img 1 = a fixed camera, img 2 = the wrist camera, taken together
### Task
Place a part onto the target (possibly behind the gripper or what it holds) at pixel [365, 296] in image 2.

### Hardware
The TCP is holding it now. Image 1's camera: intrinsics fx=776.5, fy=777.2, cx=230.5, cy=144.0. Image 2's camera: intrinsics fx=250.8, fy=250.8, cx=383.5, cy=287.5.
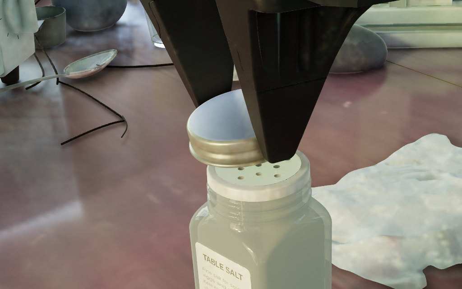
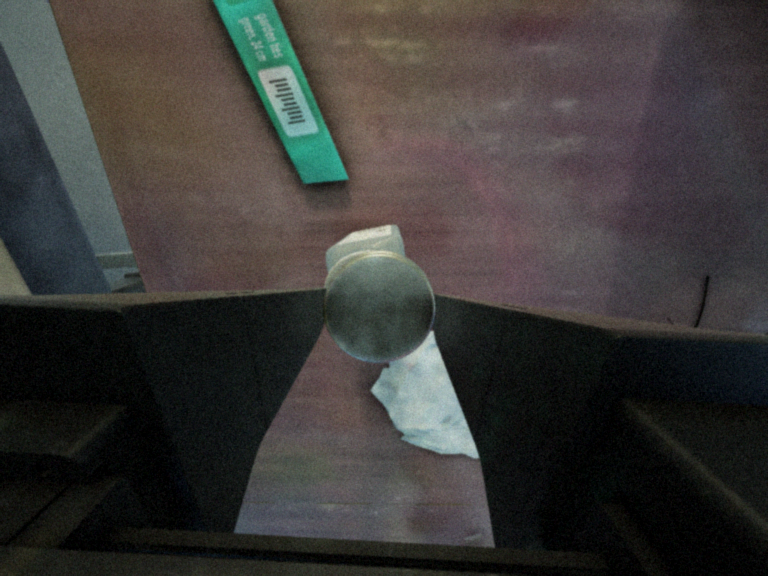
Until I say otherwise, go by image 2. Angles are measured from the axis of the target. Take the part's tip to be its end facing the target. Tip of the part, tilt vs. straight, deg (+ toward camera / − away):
-9°
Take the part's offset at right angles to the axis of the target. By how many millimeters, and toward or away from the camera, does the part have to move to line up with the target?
1.3 mm away from the camera.
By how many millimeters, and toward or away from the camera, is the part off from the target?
1.3 mm toward the camera.
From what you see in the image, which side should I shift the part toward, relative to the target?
The left
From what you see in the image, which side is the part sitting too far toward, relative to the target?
The right
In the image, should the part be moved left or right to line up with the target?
Left
